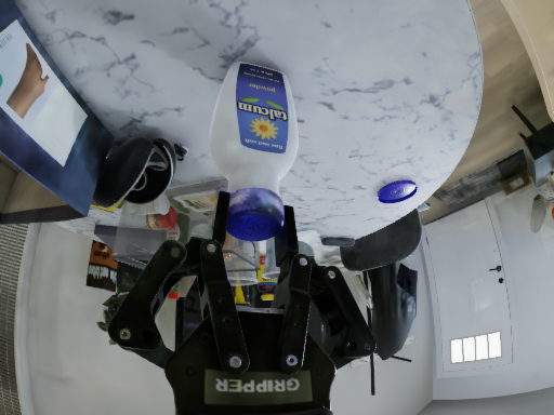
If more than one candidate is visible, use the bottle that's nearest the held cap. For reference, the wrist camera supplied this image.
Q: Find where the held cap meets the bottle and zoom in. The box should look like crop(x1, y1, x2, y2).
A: crop(180, 150, 290, 260)
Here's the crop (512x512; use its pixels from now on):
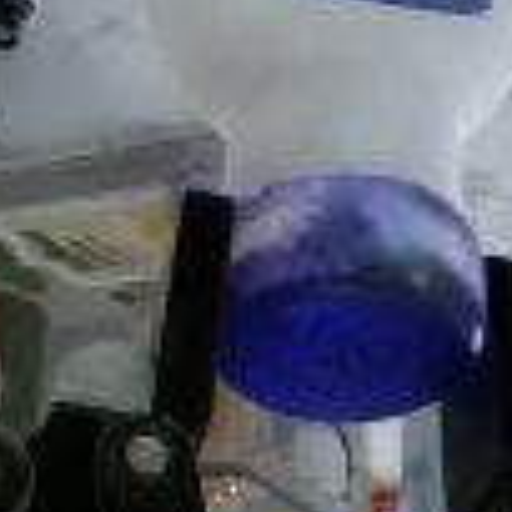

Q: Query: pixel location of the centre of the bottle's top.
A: (342, 234)

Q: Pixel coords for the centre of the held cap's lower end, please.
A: (344, 265)

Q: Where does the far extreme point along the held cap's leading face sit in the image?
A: (343, 344)

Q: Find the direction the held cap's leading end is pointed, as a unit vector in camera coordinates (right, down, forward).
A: [-0.04, -0.78, 0.62]

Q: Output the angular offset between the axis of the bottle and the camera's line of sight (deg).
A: 63°

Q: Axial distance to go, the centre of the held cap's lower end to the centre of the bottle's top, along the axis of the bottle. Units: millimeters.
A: 6.8 mm

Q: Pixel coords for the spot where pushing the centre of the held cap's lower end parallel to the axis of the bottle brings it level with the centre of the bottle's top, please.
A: (344, 224)

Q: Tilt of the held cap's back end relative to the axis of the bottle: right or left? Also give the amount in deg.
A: Left, 1°

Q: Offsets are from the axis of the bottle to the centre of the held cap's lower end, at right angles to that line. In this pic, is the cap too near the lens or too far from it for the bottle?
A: Too near

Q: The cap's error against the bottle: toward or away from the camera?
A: Toward

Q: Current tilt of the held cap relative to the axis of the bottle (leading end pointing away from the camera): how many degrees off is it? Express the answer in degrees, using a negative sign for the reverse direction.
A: 14

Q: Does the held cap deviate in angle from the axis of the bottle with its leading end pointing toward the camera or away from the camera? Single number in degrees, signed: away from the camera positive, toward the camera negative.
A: 14

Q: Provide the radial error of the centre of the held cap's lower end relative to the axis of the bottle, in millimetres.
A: 3.3 mm
